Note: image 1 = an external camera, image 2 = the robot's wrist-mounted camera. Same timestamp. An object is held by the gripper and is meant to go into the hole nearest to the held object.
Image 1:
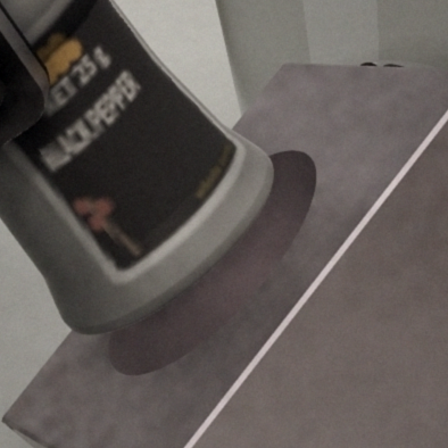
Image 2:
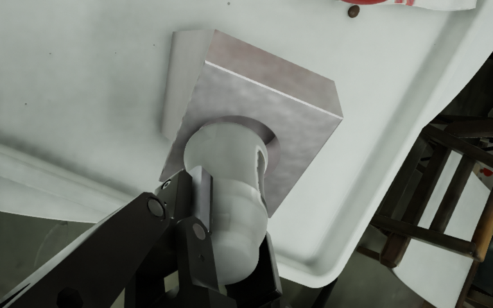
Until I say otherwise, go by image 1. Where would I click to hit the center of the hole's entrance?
x=209, y=261

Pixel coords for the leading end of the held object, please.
x=170, y=244

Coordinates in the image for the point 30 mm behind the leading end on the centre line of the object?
x=59, y=114

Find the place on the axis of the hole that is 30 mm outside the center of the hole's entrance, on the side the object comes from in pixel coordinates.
x=81, y=146

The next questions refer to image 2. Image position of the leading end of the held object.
x=226, y=157

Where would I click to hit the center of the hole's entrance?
x=236, y=152

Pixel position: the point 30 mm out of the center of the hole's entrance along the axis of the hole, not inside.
x=231, y=192

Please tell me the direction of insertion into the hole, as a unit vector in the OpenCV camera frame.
[0.06, -0.63, 0.77]

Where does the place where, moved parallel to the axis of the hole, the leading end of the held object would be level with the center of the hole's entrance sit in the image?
x=227, y=151

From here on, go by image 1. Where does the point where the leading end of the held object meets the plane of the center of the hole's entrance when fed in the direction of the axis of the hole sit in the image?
x=193, y=265

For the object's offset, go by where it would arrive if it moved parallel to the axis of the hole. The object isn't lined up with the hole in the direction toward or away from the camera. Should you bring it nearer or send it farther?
Nearer

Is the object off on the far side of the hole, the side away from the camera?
Yes

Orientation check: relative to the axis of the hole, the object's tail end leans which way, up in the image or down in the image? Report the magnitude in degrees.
Up, 7 degrees

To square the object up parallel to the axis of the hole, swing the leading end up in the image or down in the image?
Up
